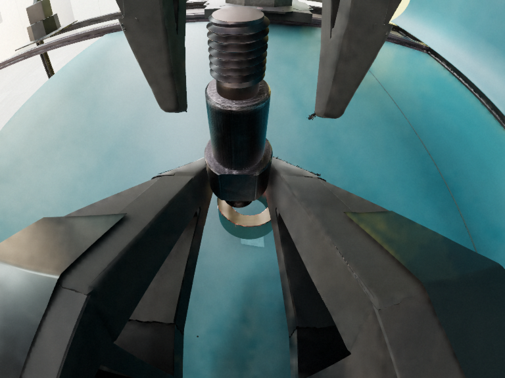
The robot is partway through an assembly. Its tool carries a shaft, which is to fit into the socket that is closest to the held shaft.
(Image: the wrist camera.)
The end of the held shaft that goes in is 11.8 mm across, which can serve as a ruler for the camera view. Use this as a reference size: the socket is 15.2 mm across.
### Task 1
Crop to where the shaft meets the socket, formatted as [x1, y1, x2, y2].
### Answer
[140, 90, 310, 260]
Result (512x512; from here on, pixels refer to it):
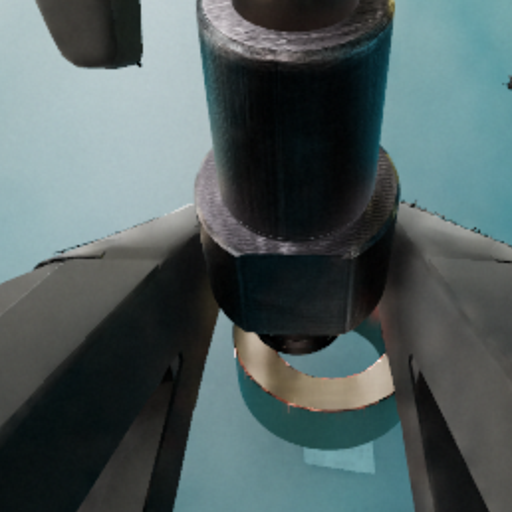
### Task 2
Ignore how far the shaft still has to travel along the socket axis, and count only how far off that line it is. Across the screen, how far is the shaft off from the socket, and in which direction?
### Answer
4.2 mm to the left
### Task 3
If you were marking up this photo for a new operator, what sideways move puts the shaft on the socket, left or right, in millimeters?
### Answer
Right, 4.2 mm
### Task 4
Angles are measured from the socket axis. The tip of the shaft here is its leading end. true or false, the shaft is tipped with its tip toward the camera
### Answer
false
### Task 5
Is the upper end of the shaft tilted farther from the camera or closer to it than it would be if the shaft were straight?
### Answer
closer
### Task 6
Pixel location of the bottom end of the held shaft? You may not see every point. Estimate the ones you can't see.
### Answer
(297, 318)
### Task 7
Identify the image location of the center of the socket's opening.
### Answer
(330, 327)
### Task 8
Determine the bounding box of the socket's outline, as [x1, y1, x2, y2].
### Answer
[269, 281, 389, 378]
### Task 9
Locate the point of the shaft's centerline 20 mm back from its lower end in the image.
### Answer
(295, 222)
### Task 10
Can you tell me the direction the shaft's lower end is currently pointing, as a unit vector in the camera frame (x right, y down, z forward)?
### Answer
[-0.04, 0.52, 0.85]
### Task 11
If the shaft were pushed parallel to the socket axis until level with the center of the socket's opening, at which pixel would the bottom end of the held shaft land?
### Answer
(297, 327)
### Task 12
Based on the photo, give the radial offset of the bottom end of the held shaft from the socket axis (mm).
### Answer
4.2
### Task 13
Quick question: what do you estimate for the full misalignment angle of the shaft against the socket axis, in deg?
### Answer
7
